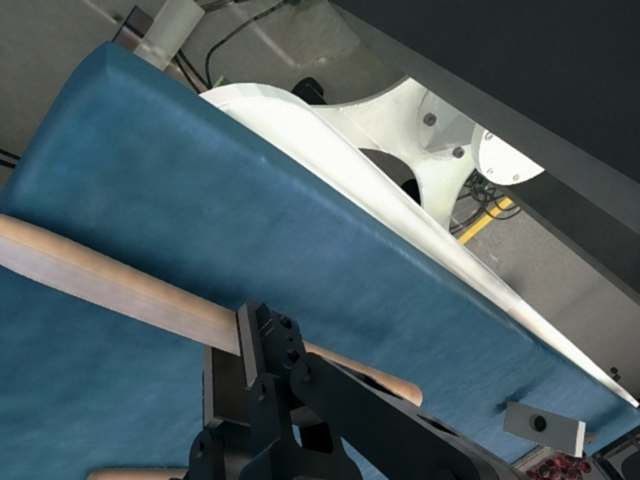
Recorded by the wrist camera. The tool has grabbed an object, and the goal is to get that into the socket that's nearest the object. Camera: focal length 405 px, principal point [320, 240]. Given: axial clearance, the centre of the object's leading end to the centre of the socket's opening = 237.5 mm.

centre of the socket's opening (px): [537, 422]
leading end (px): [414, 398]
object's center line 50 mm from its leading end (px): [355, 375]
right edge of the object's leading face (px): [423, 397]
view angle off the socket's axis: 15°
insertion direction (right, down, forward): [0.64, 0.38, 0.67]
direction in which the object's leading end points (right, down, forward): [0.70, 0.44, 0.56]
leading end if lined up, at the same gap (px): [417, 389]
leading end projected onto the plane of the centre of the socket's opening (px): [535, 428]
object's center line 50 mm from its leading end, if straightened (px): [363, 386]

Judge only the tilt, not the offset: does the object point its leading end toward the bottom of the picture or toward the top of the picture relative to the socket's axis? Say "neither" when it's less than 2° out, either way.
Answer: down

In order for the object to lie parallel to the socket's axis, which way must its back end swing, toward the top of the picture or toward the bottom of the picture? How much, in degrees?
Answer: down, 6°

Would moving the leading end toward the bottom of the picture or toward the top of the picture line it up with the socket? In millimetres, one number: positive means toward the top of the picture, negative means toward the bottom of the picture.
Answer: 4

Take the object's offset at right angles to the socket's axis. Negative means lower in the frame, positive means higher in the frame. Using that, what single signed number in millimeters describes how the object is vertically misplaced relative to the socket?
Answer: -4 mm
